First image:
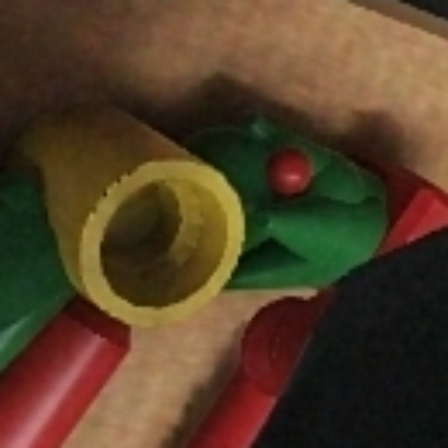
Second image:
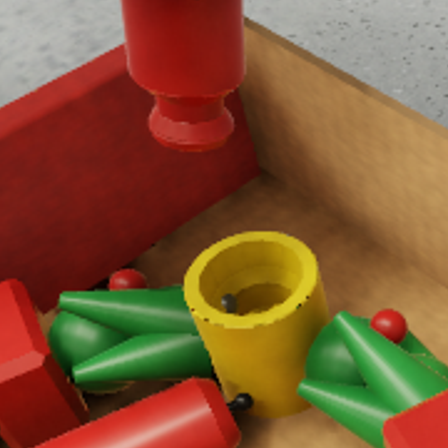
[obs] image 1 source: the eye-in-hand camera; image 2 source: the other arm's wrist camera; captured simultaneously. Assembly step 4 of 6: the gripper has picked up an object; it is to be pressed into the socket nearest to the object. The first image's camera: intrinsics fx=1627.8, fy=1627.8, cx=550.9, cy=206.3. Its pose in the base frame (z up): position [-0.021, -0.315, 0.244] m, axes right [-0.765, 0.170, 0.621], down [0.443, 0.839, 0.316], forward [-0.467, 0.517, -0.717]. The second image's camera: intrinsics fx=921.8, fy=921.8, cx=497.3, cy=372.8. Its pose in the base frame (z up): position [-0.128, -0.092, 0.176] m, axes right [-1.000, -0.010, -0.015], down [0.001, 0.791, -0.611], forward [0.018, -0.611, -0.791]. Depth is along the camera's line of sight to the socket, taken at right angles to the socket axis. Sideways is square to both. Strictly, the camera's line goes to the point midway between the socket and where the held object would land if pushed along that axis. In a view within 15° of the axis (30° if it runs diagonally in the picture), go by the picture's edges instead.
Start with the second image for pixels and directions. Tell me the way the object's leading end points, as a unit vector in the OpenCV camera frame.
[-0.15, 0.73, 0.66]
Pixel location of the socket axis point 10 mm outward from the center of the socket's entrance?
(237, 235)
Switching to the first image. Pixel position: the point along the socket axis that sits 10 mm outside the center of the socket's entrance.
(200, 268)
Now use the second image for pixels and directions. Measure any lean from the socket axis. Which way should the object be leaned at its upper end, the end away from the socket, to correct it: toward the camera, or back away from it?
Toward the camera
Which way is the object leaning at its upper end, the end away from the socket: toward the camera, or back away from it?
Back away from it
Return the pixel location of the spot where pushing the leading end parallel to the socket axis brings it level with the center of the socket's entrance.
(242, 281)
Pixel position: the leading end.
(192, 134)
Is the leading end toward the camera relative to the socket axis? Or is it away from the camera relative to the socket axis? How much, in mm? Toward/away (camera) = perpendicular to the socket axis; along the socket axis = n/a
Toward, 0.5 mm
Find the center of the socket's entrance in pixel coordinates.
(251, 276)
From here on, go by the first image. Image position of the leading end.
(279, 345)
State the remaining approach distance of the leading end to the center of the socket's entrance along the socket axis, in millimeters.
32.2 mm
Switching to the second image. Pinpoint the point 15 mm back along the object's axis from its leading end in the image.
(185, 37)
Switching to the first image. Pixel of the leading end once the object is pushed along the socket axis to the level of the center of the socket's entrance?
(159, 254)
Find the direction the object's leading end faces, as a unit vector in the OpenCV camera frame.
[-0.70, -0.09, 0.71]
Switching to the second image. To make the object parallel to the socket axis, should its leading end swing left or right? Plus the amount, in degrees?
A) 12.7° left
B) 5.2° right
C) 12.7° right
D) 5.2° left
C
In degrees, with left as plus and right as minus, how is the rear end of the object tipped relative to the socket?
-12.7°
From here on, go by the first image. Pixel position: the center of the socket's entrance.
(165, 243)
